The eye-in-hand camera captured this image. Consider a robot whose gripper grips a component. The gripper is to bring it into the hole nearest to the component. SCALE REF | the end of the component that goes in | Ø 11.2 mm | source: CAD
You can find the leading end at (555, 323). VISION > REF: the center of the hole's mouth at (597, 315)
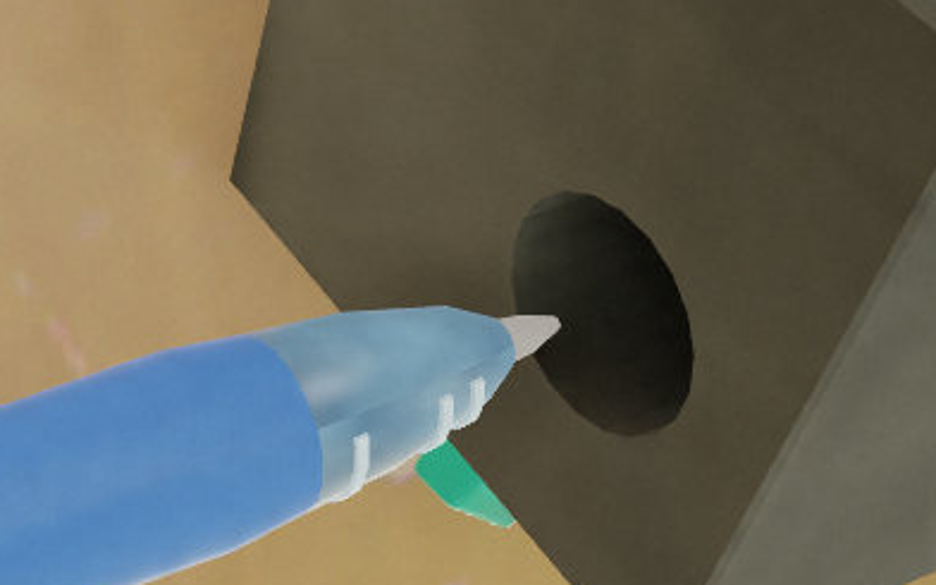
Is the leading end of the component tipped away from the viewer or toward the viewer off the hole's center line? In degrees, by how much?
1° toward
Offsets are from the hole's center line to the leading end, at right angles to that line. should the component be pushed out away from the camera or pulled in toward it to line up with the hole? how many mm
pushed out away from the camera, 8 mm
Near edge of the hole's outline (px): (678, 286)
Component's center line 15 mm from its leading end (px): (330, 402)
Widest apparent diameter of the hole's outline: 260 px
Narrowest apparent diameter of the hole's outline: 159 px
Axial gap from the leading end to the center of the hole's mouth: 9 mm
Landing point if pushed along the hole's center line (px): (675, 280)
